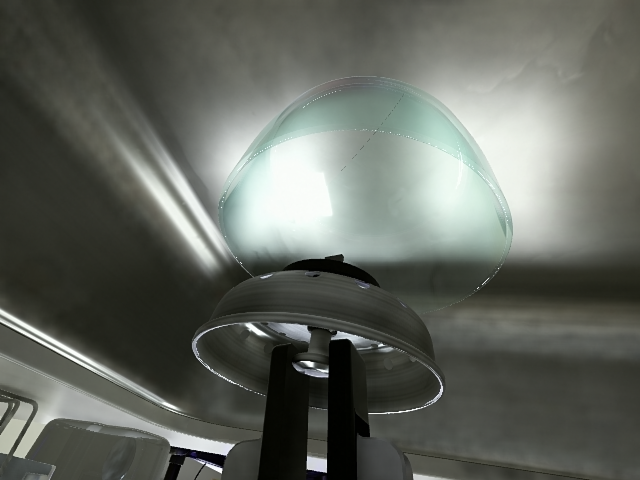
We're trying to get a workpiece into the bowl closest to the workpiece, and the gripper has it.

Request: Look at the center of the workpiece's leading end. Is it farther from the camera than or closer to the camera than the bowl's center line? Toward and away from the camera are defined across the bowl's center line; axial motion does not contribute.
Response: Closer
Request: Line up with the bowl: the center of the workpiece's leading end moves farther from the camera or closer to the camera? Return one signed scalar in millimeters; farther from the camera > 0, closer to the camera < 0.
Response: +31.2
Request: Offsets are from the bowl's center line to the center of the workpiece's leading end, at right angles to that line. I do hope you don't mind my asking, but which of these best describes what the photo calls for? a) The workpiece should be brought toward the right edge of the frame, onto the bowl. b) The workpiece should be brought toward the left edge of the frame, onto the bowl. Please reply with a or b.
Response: a
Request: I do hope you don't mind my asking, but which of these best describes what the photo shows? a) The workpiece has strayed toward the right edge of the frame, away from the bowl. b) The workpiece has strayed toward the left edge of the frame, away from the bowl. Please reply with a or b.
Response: b
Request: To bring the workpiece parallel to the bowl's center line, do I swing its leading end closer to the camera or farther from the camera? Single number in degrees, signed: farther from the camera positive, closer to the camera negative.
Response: +1
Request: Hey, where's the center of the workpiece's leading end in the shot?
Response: (334, 256)
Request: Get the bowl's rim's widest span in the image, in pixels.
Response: 286
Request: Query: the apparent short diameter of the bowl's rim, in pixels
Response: 184
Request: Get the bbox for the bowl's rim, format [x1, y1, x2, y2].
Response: [221, 131, 506, 317]
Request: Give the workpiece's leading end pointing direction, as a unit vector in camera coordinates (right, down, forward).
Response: [0.16, -0.77, 0.62]
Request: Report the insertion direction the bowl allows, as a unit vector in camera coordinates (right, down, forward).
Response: [0.16, -0.76, 0.63]
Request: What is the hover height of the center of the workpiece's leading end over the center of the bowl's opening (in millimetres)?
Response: 28.9
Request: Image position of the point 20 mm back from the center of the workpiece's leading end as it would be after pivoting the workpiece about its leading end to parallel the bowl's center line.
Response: (327, 298)
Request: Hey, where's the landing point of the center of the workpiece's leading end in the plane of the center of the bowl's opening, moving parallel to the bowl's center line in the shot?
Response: (342, 208)
